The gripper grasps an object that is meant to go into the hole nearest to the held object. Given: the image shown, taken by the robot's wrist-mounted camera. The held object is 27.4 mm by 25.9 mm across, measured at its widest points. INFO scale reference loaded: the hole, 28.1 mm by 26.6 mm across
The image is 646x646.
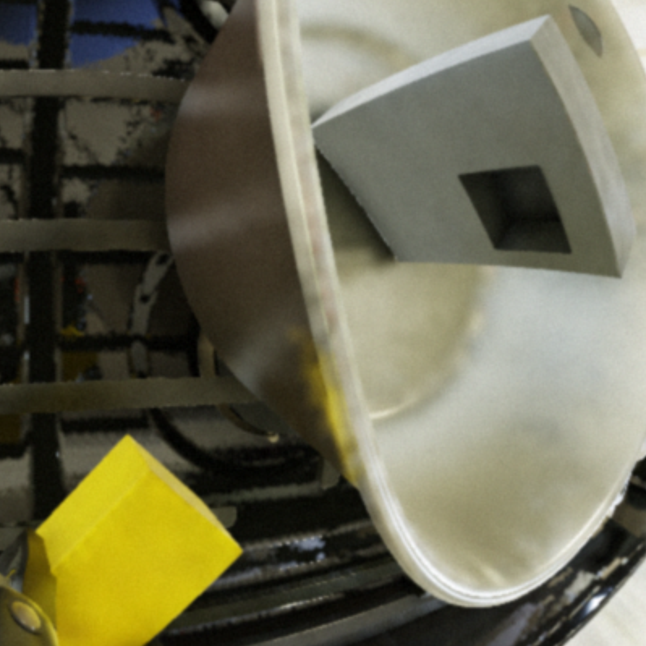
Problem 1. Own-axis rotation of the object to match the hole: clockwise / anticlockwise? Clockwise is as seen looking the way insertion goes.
Clockwise
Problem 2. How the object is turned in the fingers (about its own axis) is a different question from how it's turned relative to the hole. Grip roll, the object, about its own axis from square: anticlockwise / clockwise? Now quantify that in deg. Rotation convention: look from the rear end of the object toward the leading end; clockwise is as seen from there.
Clockwise, 4°
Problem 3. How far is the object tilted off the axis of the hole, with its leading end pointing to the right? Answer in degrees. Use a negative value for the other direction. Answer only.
-1
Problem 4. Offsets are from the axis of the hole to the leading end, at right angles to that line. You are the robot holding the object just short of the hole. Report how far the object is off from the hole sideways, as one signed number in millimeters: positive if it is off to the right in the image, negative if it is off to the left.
-18.6 mm
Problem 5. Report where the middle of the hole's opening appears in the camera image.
(515, 211)
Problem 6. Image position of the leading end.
(181, 488)
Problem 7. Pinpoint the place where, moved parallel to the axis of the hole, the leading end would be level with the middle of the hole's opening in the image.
(463, 165)
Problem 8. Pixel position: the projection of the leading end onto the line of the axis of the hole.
(245, 550)
